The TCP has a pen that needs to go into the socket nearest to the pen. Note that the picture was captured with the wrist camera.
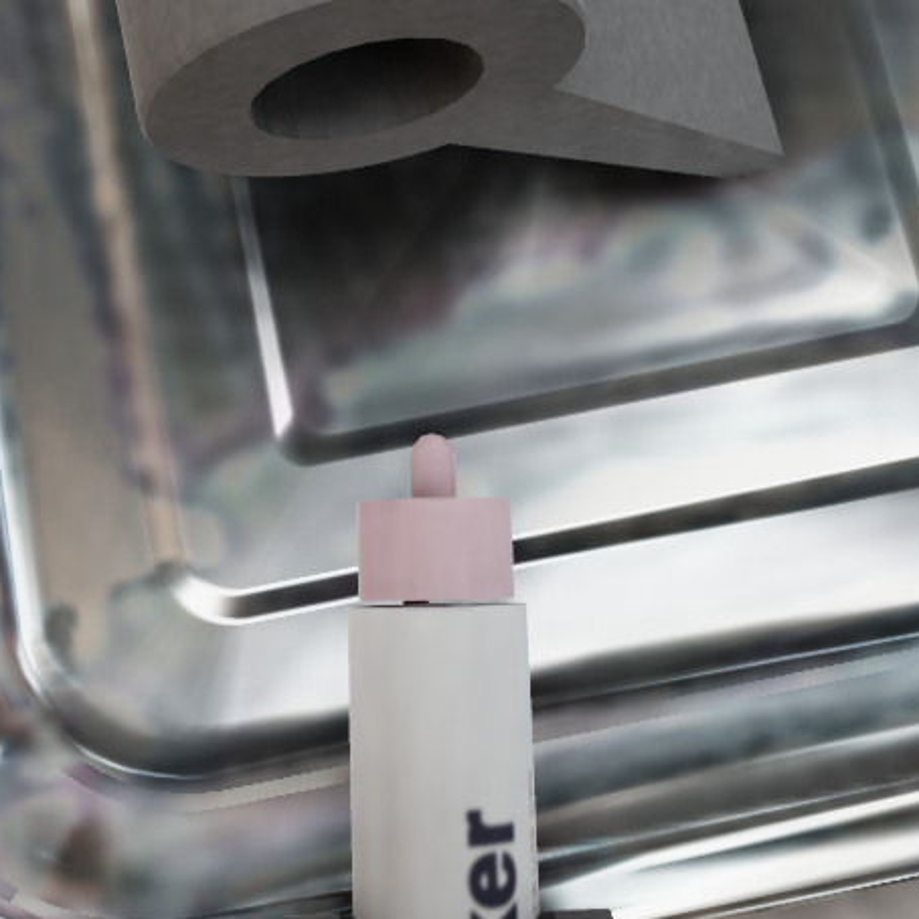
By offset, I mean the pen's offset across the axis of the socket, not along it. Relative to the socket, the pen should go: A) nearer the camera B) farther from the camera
A
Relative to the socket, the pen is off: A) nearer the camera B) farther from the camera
B
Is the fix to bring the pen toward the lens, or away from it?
Toward the lens, 21 mm.
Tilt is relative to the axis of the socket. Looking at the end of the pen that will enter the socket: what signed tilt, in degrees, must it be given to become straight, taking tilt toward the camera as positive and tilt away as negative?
-2°
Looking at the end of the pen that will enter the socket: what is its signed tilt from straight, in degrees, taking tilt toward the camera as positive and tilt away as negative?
2°
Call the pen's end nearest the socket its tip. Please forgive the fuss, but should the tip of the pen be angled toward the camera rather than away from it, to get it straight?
No
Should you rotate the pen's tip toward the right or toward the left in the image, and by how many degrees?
Toward the left, 11°
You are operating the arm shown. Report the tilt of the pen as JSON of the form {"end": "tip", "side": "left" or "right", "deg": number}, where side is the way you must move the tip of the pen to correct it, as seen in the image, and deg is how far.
{"end": "tip", "side": "left", "deg": 11}
